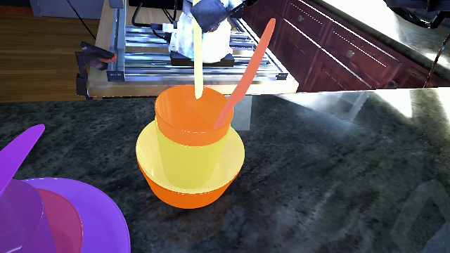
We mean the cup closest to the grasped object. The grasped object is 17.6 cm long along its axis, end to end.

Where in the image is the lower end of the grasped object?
(198, 98)

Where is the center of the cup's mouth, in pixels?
(195, 106)

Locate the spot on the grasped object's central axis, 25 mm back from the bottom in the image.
(197, 73)

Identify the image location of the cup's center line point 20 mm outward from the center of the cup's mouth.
(197, 88)

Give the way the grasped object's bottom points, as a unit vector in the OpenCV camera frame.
[-0.02, 0.87, 0.50]

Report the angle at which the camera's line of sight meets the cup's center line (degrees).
54

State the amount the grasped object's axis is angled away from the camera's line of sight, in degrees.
67

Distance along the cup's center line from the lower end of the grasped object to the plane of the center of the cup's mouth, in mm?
6.9 mm

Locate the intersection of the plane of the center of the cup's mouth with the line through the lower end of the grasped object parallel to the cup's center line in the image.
(197, 103)

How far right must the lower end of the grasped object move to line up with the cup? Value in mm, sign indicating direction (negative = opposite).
-2.1

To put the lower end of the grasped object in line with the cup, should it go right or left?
left

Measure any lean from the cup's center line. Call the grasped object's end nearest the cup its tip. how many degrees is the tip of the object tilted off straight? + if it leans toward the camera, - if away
+11°

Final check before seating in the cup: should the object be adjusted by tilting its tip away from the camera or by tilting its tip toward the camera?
It should be adjusted by tilting its tip 11° away from the camera.

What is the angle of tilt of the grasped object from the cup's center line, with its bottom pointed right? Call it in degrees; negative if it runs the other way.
8

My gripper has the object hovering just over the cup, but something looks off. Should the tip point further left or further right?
Further left.
